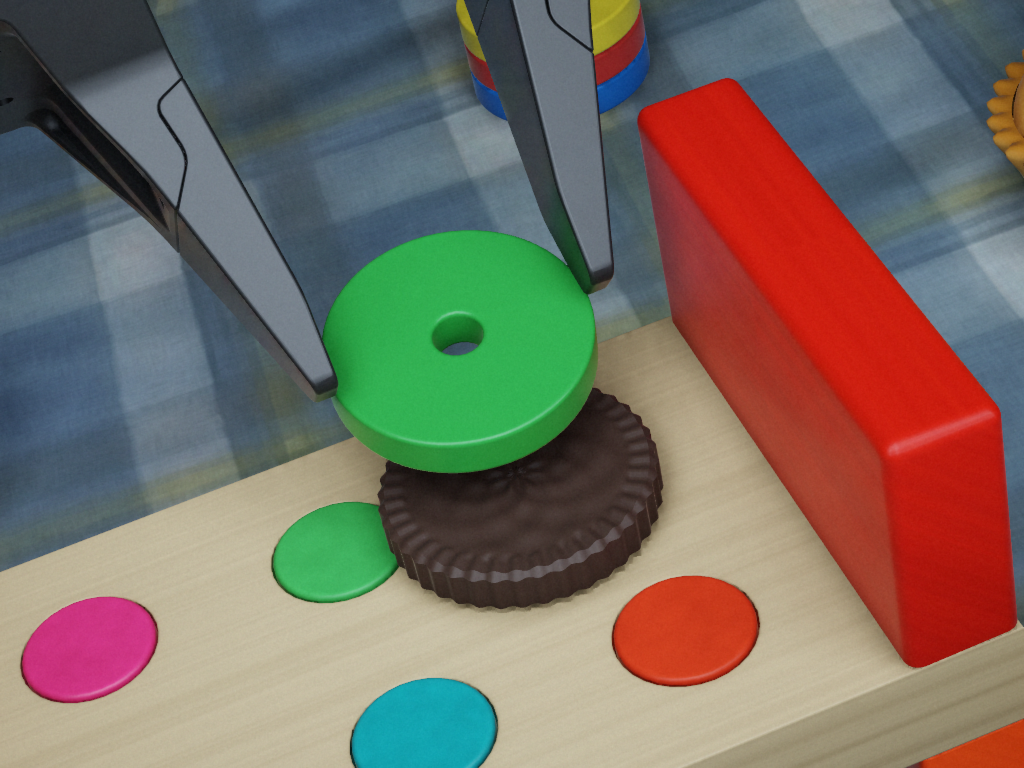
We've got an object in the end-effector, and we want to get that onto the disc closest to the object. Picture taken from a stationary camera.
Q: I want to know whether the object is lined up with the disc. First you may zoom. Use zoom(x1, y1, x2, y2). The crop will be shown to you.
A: zoom(290, 10, 880, 600)
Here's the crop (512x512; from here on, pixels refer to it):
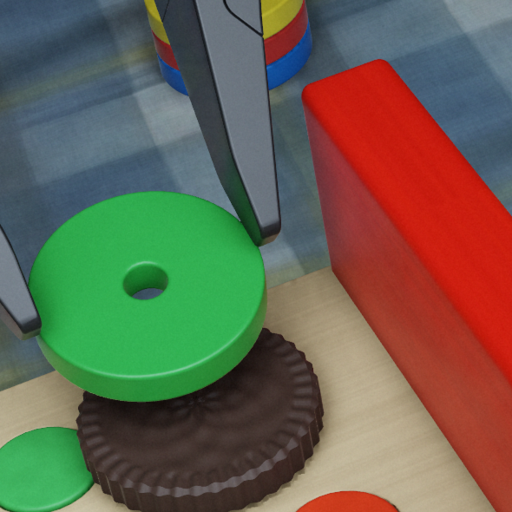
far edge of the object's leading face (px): (129, 219)
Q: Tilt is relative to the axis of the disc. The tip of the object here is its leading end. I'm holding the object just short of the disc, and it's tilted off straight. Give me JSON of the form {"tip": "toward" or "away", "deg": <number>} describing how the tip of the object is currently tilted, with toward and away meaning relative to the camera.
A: {"tip": "away", "deg": 11.6}
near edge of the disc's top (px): (216, 481)
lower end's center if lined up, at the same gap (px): (178, 334)
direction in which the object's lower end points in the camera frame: [0.10, 0.60, 0.79]
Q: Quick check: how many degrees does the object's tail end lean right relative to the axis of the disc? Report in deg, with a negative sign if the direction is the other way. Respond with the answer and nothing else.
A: 2.7
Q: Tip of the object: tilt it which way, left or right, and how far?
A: 2.7° to the right
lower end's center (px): (150, 307)
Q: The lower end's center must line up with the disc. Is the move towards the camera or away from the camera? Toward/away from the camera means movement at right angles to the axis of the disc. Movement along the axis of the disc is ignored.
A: towards
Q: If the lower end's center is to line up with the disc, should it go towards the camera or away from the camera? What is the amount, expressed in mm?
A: towards, 9.5 mm
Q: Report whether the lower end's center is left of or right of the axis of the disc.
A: left
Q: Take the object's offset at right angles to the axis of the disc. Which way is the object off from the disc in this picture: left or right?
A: left
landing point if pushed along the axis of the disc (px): (166, 370)
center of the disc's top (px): (194, 398)
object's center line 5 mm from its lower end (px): (146, 290)
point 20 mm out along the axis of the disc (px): (174, 318)
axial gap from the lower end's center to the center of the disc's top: 16.0 mm
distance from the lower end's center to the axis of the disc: 10.2 mm
